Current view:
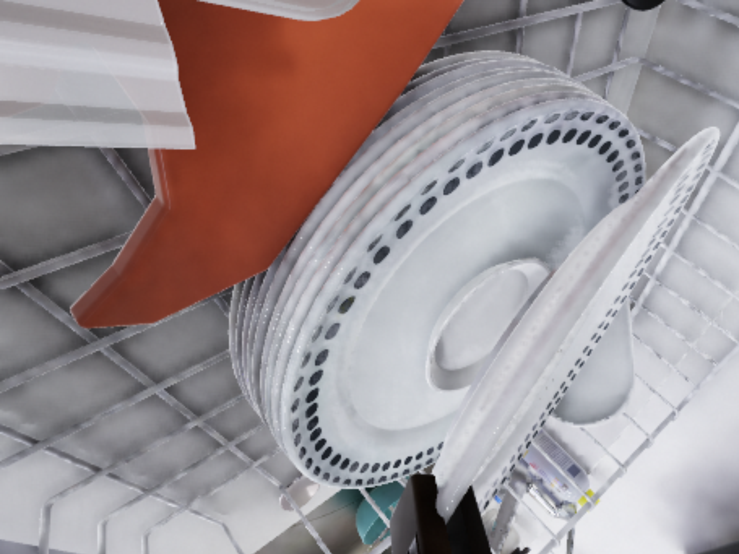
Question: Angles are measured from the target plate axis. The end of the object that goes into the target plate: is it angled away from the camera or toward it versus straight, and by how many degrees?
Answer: Toward the camera, 10.3°
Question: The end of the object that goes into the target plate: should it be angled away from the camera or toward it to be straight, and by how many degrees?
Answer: Away from the camera, 10.3°
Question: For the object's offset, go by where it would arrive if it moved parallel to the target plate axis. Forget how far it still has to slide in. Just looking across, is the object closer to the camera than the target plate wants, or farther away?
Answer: closer
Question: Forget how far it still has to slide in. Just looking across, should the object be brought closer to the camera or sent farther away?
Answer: farther away
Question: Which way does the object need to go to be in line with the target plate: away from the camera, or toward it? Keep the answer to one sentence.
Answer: It needs to go away from the camera.
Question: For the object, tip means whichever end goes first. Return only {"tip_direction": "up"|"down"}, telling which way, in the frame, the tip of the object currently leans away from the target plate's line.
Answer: {"tip_direction": "down"}
